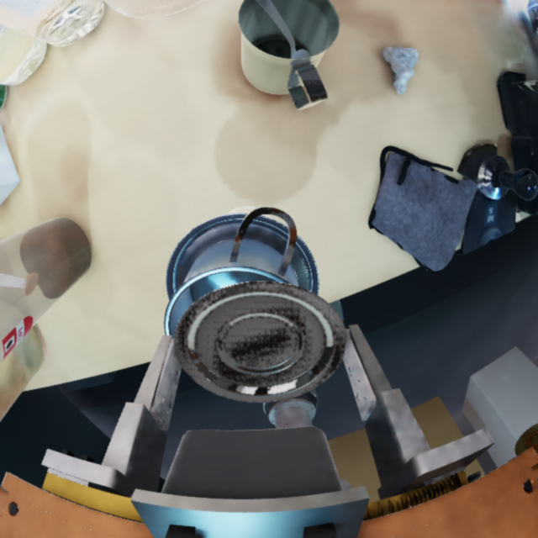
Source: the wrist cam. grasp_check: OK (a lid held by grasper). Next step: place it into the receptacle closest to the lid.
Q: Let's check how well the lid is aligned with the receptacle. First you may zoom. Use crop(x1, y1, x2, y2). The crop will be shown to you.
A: crop(80, 170, 410, 500)
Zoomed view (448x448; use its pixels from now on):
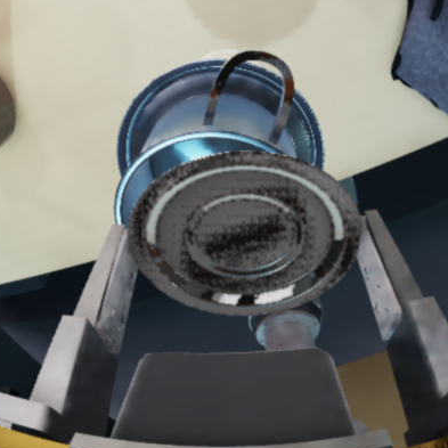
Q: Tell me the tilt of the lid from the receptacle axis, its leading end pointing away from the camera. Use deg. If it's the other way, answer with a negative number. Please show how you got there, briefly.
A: If it were straight, the lid would be seen about 39° from end-on
It's seen about 45° from end-on
Its tail end leans 45 - 39 = 6° further from the camera, so its leading end points nearer to the camera
So: -6
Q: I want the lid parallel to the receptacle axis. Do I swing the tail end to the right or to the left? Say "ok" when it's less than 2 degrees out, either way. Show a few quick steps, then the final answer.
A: Leading end at (244, 235)
10 mm back along its center line: (245, 258)
If it were straight, that would be at (245, 256)
The difference has a component of 0.1 px to the left
At about 3.28 px/mm, that's 0.1 / 3.28 = 0.0 mm
Its tail end leans asin(0.0 / 10) = 0° that way
So: ok
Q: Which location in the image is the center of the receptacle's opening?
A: (214, 225)
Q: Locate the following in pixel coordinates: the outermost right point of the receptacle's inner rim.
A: (309, 226)
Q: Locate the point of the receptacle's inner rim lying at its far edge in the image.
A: (215, 290)
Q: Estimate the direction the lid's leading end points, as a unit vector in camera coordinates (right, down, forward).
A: [-0.04, -0.48, 0.87]
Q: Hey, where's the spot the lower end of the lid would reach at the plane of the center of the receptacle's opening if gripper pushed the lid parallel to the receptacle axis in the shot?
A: (244, 225)
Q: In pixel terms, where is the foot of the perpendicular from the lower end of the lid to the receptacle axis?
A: (213, 236)
